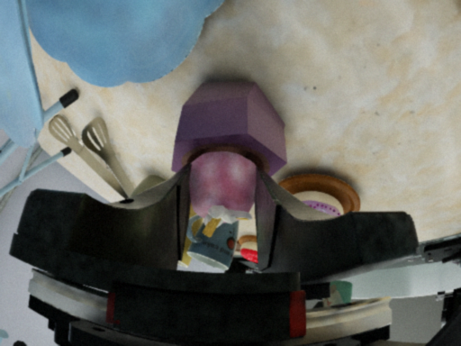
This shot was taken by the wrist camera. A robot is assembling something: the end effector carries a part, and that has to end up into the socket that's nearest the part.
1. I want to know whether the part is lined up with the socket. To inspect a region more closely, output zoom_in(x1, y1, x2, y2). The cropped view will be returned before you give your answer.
zoom_in(140, 120, 310, 290)
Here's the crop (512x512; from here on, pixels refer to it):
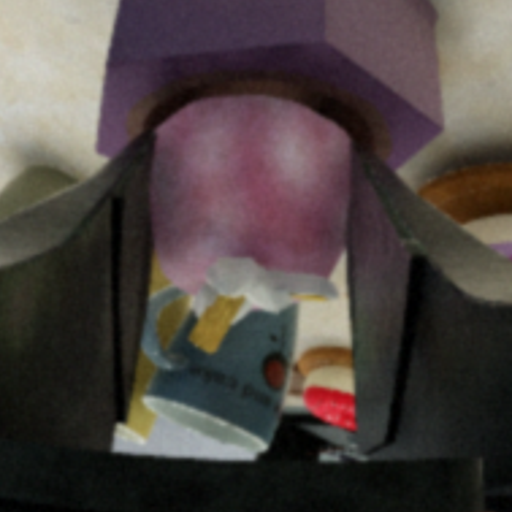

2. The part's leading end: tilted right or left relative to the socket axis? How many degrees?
0°

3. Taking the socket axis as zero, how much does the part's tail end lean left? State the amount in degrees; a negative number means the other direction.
0

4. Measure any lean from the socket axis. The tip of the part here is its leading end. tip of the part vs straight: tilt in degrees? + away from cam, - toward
+12°

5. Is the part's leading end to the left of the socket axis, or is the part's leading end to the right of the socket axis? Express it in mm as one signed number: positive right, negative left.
-1

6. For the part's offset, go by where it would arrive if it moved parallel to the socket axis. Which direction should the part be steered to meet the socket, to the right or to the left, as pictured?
It should be steered to the right.

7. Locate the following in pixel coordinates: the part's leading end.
(252, 163)

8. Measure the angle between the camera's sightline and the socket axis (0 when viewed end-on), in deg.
64°

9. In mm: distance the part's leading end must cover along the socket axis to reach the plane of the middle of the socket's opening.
6 mm

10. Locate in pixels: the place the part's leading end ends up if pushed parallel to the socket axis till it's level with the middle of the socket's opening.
(254, 142)
